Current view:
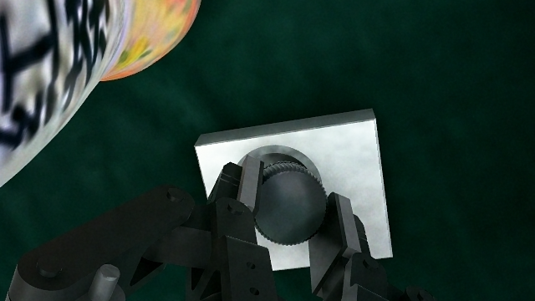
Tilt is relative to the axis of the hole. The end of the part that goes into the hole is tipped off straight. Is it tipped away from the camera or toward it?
away

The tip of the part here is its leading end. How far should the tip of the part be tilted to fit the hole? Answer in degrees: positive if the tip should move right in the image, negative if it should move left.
+10°

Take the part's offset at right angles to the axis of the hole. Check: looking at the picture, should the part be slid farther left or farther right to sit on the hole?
Farther left
